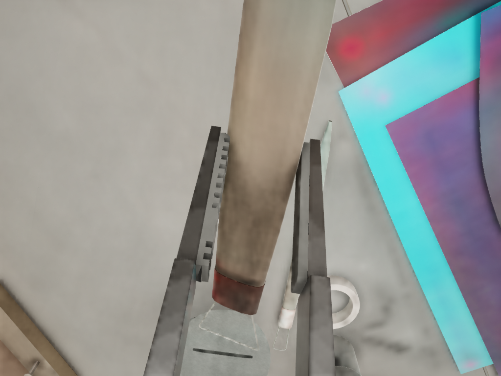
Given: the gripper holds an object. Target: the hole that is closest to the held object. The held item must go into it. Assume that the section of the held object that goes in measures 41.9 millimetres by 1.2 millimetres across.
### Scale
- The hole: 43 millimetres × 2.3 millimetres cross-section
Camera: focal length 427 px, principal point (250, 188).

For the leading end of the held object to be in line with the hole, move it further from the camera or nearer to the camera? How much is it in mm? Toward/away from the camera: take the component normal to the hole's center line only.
4.3 mm further

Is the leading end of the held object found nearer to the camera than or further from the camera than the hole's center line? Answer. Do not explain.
Nearer

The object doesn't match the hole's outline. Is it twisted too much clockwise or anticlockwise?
clockwise

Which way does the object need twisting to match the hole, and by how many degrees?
Counterclockwise, 15°

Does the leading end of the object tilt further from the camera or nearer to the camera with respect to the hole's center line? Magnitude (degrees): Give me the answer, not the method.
1 deg further

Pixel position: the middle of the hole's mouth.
(222, 353)

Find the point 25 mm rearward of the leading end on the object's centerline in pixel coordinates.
(231, 321)

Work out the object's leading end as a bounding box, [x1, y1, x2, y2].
[199, 326, 258, 351]

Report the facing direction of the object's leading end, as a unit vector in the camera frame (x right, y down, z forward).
[-0.12, 0.68, 0.72]

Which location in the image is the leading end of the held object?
(228, 338)

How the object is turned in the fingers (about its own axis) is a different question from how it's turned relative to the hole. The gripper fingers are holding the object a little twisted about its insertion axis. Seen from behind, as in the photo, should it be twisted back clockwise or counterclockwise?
Counterclockwise

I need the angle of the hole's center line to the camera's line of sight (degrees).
23

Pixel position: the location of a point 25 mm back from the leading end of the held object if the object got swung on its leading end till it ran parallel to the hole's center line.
(231, 320)

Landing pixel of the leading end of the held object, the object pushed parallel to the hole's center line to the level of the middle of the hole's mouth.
(224, 360)

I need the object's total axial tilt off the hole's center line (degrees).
1
